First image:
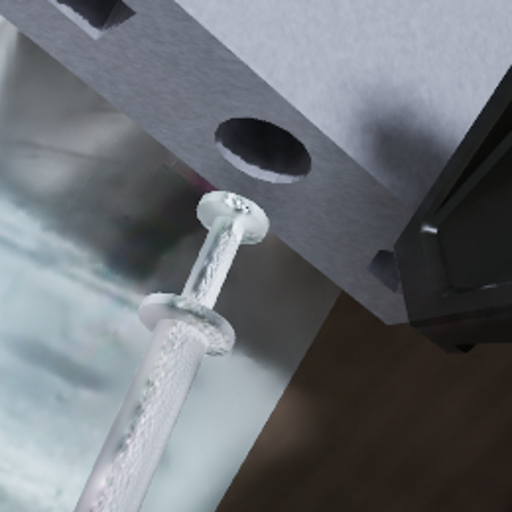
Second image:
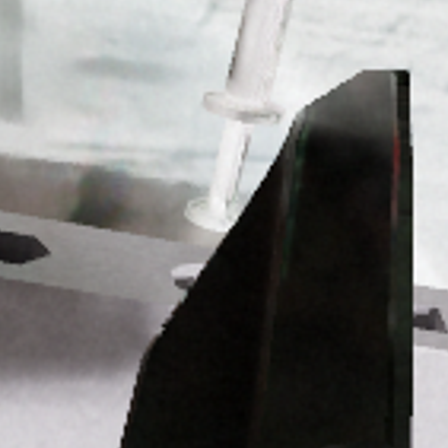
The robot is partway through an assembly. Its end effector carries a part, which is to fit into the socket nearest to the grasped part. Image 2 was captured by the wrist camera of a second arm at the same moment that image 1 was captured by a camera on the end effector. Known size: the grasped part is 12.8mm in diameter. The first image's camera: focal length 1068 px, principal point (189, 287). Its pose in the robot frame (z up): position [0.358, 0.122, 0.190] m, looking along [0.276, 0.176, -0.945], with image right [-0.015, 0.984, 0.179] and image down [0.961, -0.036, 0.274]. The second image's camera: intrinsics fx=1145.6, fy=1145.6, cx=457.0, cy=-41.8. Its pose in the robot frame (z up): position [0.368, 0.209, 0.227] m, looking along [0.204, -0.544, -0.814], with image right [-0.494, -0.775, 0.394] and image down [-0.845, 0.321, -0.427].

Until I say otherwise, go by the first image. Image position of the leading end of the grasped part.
(234, 213)

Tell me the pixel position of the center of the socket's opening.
(262, 151)

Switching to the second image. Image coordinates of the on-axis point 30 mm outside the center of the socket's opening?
(260, 91)

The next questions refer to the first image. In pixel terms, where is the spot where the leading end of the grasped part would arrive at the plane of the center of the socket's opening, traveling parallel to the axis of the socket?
(255, 165)

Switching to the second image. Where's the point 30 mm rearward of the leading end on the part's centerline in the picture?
(262, 31)

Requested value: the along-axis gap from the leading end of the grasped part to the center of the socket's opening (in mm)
8 mm

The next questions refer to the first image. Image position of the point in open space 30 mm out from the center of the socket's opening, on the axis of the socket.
(180, 339)

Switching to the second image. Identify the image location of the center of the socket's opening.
(215, 282)

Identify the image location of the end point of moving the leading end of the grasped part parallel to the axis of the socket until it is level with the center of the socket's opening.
(205, 271)

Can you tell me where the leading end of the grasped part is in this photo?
(217, 219)

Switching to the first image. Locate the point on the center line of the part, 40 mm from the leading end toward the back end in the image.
(119, 480)

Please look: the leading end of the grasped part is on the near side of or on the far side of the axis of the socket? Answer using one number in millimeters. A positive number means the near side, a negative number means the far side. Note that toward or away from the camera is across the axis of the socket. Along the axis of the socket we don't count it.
-4

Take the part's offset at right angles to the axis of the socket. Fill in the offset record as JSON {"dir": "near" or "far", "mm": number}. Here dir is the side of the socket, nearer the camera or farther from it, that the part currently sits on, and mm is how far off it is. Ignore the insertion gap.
{"dir": "far", "mm": 4}
